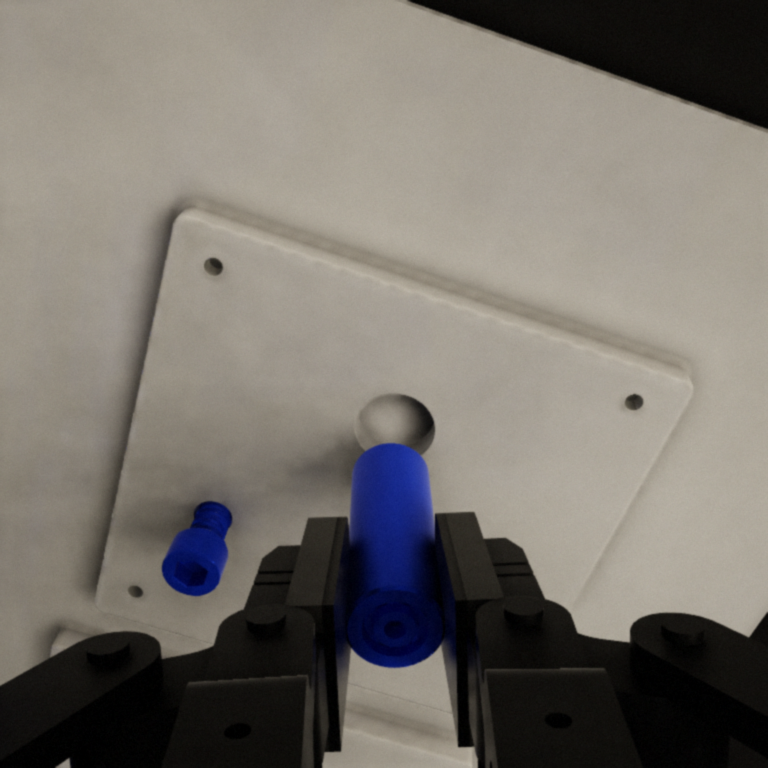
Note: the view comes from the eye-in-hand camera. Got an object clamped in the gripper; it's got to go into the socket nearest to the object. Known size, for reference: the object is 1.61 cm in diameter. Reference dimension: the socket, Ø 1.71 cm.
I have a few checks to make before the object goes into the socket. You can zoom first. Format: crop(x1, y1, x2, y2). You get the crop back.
crop(270, 280, 640, 650)
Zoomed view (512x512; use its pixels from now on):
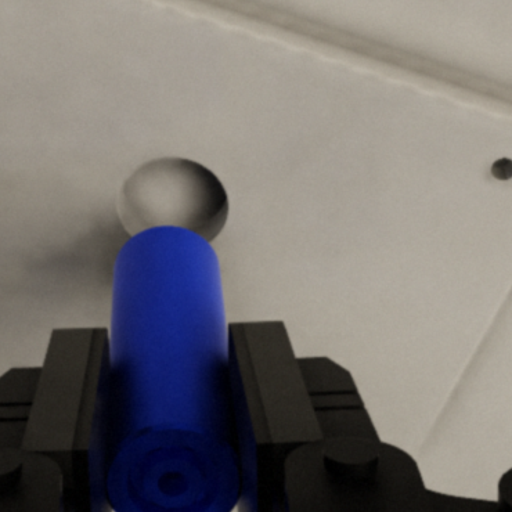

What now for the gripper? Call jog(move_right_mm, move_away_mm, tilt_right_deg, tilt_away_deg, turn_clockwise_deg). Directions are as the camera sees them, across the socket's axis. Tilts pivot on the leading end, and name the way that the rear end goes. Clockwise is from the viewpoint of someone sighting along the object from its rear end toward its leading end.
jog(-0.4, -5.4, -4, 5, 0)

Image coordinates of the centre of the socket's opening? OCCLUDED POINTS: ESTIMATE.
(172, 206)

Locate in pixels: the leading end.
(166, 271)

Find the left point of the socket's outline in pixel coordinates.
(117, 199)

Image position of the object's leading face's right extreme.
(219, 276)

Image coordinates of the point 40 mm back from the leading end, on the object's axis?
(171, 434)

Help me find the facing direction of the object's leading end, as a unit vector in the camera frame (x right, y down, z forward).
[-0.01, -0.39, 0.92]

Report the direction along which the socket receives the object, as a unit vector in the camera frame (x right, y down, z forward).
[0.08, -0.47, 0.88]

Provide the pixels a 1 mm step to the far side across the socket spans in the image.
5.5

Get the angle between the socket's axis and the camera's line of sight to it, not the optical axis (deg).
31°

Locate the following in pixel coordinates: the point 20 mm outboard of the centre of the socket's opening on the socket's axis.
(162, 279)

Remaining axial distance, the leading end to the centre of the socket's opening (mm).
10.1 mm

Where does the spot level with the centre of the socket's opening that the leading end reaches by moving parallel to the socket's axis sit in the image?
(171, 235)
